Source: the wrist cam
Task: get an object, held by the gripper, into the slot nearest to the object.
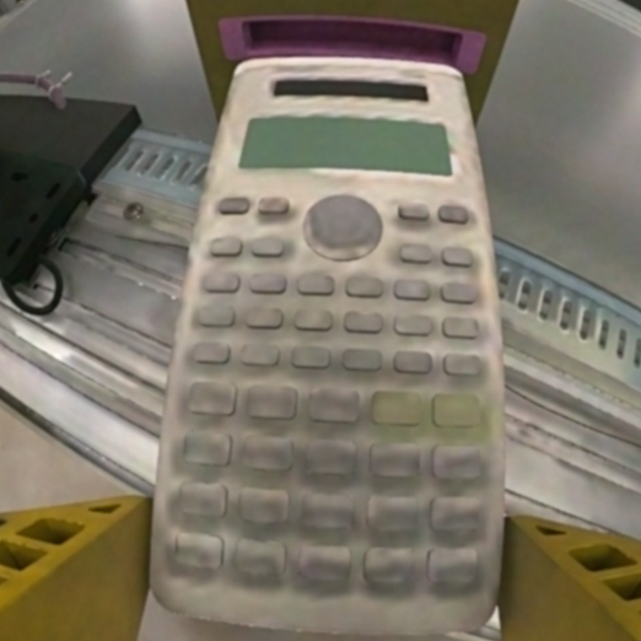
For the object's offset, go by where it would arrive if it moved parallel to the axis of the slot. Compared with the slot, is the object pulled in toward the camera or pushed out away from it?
Pushed out

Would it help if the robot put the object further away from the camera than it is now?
No
